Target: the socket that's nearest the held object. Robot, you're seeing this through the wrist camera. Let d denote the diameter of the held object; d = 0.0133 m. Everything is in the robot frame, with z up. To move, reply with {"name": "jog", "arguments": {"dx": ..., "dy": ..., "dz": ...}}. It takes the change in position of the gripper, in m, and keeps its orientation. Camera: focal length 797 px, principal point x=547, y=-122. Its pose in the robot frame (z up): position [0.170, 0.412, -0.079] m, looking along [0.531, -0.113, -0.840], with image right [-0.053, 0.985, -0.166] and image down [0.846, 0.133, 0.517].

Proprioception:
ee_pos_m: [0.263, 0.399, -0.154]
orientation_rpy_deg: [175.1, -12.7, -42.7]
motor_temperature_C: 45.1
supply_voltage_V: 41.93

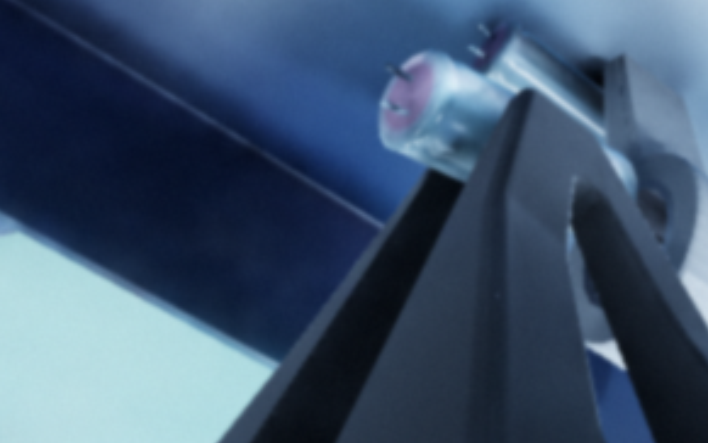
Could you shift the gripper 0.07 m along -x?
{"name": "jog", "arguments": {"dx": -0.070, "dy": 0.000, "dz": 0.000}}
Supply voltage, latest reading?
41.93 V
